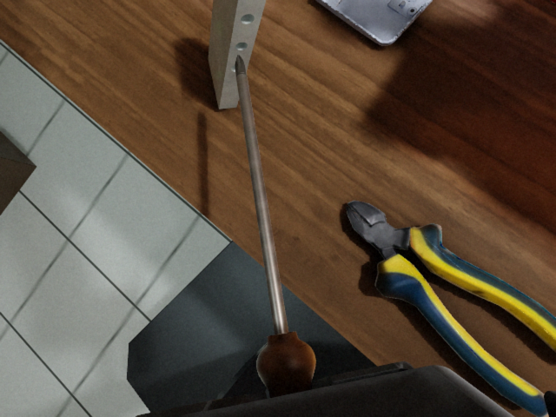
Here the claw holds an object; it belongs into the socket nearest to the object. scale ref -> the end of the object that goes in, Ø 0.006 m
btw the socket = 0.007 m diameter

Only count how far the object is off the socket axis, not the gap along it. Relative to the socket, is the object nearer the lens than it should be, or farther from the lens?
Nearer
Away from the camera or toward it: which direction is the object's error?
Toward the camera.
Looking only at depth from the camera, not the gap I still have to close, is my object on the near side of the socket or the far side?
It's on the near side.
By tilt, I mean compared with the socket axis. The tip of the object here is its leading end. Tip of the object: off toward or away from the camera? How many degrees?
Away, 11°
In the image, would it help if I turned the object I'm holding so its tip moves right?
No
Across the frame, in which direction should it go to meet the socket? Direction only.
right
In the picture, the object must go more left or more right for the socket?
More right
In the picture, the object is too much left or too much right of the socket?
Too much left
